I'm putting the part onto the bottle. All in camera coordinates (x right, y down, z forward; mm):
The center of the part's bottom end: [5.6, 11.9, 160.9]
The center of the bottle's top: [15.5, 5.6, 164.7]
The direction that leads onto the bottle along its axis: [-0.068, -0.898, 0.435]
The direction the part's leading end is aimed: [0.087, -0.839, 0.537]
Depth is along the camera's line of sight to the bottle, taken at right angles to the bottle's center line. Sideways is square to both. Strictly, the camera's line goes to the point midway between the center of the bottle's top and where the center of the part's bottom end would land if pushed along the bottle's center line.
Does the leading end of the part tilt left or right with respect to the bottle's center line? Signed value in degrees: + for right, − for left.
8
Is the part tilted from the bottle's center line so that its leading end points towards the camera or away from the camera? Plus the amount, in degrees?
away, 8°
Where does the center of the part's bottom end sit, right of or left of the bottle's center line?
left
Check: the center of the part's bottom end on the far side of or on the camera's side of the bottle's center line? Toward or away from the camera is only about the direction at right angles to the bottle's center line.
camera's side
